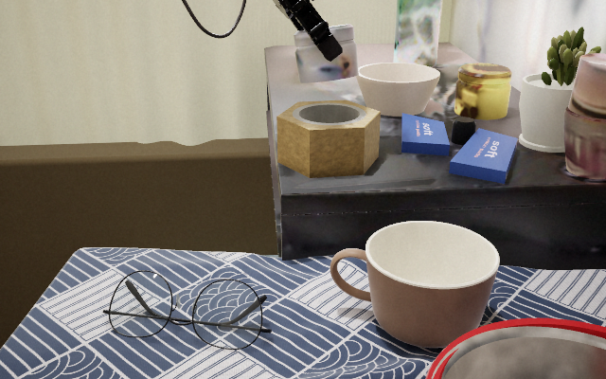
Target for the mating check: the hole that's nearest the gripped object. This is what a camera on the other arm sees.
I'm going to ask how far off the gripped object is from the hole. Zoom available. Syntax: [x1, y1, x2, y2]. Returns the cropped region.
[290, 50, 400, 160]
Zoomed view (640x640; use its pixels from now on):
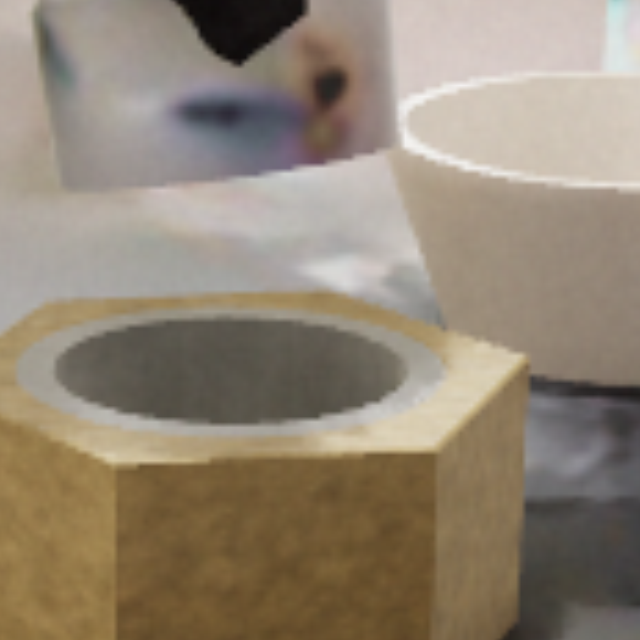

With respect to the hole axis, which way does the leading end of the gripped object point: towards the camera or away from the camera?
Towards

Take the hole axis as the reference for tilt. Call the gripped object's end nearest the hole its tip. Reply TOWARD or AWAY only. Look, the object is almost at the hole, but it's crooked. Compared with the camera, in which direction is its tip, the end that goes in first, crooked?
TOWARD

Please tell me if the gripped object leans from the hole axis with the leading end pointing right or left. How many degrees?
Right, 8°

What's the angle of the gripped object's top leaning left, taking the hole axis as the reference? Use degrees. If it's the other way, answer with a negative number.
+8

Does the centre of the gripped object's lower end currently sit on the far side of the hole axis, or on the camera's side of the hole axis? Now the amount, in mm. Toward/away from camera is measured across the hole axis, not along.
Hard to tell from this view: probably between 6.0 mm to the camera's side and 7.0 mm to the far side. I'd look again from closer, or from another side.

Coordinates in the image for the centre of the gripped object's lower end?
(230, 163)

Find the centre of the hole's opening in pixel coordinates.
(229, 368)

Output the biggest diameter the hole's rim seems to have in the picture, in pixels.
354 px

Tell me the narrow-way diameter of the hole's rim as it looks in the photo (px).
108 px

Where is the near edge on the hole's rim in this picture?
(229, 424)

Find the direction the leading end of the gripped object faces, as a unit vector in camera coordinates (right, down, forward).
[0.13, 0.96, 0.25]

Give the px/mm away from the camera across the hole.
1.7

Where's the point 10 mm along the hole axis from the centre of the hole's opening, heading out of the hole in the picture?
(230, 313)

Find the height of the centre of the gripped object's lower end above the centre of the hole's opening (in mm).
36.6 mm

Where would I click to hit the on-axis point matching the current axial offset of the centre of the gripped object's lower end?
(232, 164)

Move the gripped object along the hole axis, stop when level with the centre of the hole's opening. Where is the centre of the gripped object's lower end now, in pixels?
(227, 367)
